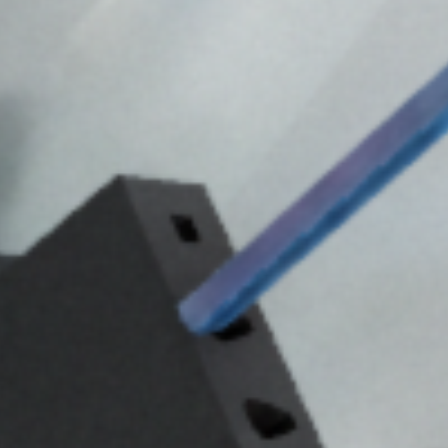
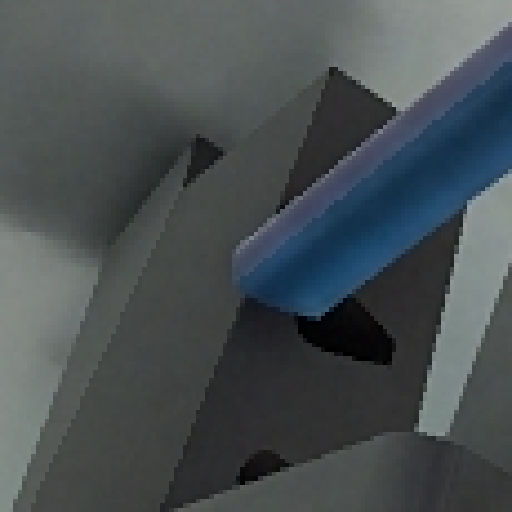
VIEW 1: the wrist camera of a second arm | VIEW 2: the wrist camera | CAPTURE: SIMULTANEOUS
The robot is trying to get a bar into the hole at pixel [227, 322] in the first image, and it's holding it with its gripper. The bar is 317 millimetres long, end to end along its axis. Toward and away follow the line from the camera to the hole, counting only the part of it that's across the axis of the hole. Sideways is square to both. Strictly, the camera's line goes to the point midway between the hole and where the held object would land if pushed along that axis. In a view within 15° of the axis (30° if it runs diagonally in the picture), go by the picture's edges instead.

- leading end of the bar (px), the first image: [202, 320]
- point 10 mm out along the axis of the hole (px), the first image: [266, 294]
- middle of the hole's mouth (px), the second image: [346, 326]
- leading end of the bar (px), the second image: [277, 283]
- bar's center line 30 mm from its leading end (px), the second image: [440, 153]
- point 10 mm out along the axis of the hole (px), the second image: [395, 293]
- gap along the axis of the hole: 2.3 mm
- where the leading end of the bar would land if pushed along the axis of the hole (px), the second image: [266, 291]
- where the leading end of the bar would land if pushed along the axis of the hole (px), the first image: [193, 326]

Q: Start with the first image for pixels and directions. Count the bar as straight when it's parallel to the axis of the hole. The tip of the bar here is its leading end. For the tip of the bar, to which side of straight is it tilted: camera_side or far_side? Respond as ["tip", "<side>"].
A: ["tip", "camera_side"]

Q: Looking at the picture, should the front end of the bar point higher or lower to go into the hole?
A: higher

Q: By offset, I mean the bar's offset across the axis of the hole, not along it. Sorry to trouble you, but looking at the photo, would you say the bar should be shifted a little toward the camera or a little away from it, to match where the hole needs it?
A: away

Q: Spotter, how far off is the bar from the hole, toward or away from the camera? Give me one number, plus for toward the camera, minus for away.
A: +11.4 mm

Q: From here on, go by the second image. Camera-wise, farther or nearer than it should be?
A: Nearer

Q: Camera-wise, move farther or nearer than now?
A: Farther
